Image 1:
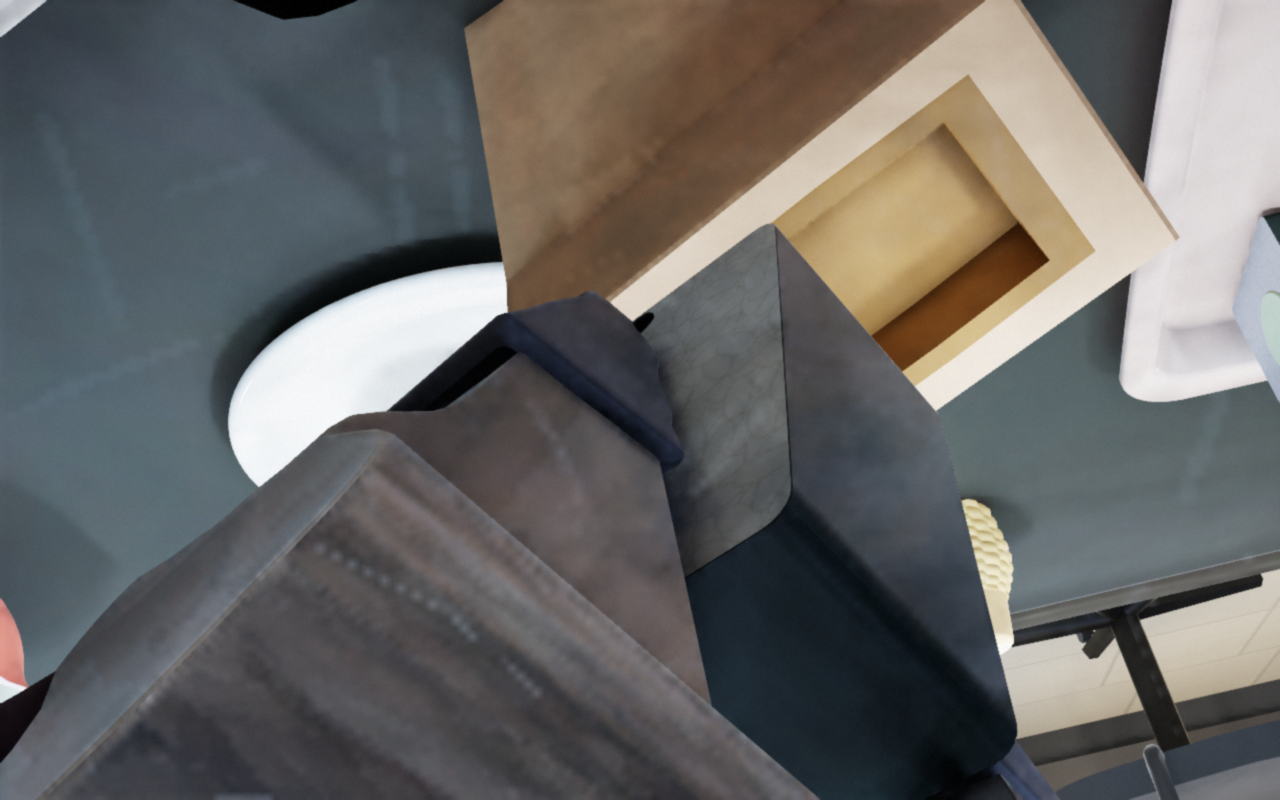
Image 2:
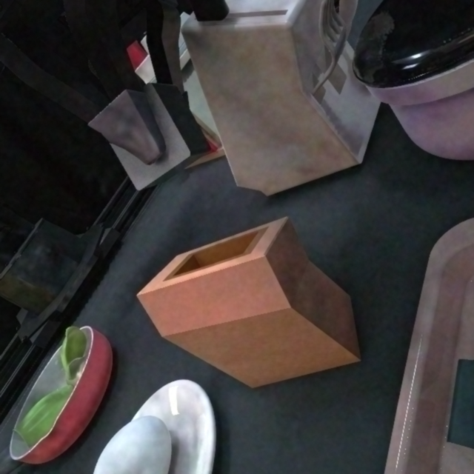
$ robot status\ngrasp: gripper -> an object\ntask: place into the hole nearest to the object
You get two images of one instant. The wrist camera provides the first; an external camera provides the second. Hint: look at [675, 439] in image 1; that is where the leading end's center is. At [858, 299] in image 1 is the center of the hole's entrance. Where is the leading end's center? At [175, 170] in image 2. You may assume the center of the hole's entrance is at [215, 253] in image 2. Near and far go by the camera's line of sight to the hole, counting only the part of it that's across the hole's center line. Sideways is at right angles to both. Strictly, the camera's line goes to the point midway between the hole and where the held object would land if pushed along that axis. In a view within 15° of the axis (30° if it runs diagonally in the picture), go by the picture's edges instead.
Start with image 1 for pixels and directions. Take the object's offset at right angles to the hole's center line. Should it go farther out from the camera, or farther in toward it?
Farther out from the camera, 18.3 mm.
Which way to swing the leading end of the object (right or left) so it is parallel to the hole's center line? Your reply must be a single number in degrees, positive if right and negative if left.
-8
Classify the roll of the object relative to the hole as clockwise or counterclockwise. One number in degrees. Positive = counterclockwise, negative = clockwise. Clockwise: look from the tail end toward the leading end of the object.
1
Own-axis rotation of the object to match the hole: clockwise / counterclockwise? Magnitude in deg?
1 deg clockwise
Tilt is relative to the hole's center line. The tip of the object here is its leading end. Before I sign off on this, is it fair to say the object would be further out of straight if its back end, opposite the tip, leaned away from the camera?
No
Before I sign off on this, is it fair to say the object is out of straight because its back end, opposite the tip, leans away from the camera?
No
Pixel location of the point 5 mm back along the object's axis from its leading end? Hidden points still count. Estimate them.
[672, 474]
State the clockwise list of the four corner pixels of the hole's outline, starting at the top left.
[664, 335], [942, 117], [1052, 263], [785, 456]
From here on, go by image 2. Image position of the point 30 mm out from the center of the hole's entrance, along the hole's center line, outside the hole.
[183, 194]
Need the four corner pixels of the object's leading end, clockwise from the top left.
[138, 191], [191, 154], [212, 149], [161, 184]
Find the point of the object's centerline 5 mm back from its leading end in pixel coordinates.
[170, 161]
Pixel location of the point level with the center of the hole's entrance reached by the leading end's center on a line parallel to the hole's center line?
[212, 240]
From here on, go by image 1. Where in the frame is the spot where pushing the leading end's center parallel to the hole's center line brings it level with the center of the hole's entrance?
[628, 231]
